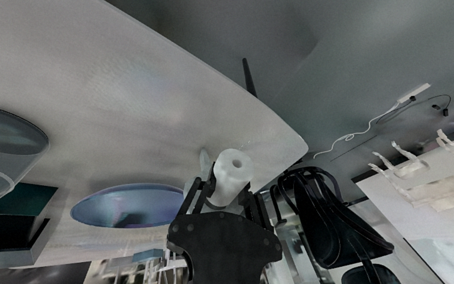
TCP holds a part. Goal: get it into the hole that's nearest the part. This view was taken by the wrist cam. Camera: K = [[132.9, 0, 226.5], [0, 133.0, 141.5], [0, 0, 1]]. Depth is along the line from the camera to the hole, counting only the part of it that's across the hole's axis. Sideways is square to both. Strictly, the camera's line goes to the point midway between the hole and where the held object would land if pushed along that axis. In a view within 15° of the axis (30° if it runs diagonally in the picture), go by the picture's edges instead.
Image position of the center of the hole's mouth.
[217, 193]

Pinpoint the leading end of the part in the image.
[219, 190]

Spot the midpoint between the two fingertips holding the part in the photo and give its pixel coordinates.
[228, 173]

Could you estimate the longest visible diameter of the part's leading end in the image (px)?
32 px

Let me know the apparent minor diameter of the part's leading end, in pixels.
28 px

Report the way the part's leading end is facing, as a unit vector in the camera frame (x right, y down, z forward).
[-0.34, 0.69, 0.64]

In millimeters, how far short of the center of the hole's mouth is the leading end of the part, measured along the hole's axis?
Hard to tell from this far: probably 5 to 25 mm. A closer look would settle it.

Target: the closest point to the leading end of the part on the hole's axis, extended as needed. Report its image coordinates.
[218, 190]

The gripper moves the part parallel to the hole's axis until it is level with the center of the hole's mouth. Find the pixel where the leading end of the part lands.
[217, 193]
